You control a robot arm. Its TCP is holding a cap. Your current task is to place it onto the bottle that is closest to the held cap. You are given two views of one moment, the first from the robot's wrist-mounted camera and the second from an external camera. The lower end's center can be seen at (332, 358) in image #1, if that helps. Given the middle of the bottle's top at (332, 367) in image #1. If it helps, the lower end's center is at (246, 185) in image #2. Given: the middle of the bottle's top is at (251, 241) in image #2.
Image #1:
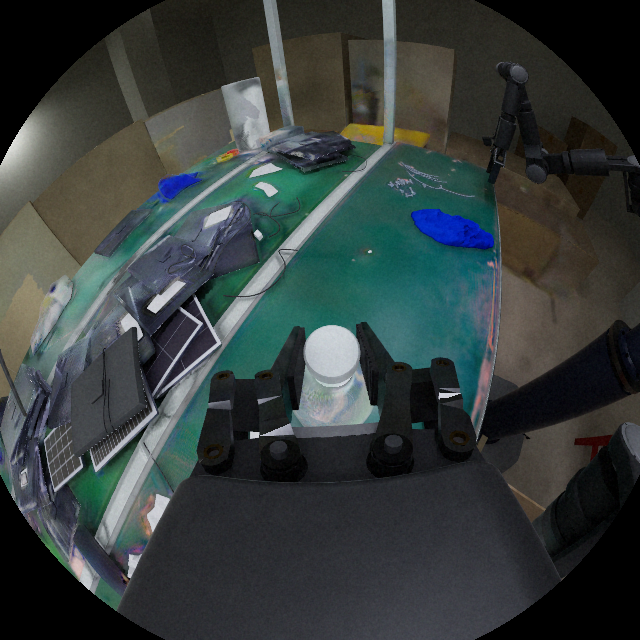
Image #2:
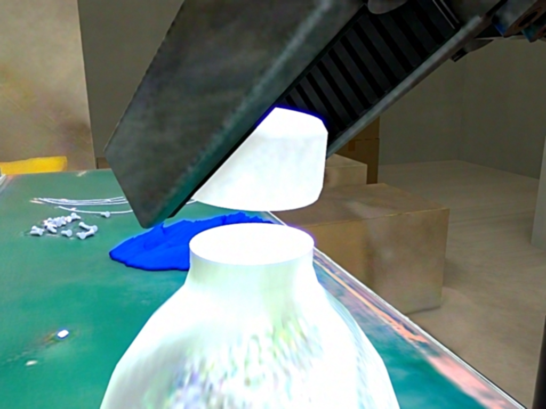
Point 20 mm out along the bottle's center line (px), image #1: (331, 356)
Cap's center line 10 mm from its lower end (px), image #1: (332, 353)
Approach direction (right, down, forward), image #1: [0.08, 0.51, 0.86]
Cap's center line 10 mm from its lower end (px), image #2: (249, 144)
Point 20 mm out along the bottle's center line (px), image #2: (250, 160)
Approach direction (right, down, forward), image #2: [0.00, 0.97, 0.26]
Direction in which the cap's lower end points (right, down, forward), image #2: [-0.10, 0.94, 0.32]
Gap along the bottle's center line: 13.7 mm
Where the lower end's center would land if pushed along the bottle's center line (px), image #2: (247, 239)
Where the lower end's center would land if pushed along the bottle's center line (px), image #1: (332, 365)
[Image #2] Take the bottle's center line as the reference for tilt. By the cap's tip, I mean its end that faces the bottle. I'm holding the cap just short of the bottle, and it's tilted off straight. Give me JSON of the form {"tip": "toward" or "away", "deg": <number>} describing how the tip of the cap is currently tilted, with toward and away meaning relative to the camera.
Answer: {"tip": "away", "deg": 4}
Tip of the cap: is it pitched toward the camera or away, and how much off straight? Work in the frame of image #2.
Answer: Away, 4°
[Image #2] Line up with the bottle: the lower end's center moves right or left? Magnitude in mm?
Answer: 1.1 mm right
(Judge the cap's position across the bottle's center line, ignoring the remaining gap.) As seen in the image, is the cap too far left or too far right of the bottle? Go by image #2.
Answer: Too far left
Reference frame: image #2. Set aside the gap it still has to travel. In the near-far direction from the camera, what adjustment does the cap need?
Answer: Move it nearer the camera.
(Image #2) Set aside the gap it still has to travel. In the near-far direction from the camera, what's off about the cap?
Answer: It's too far from the camera.
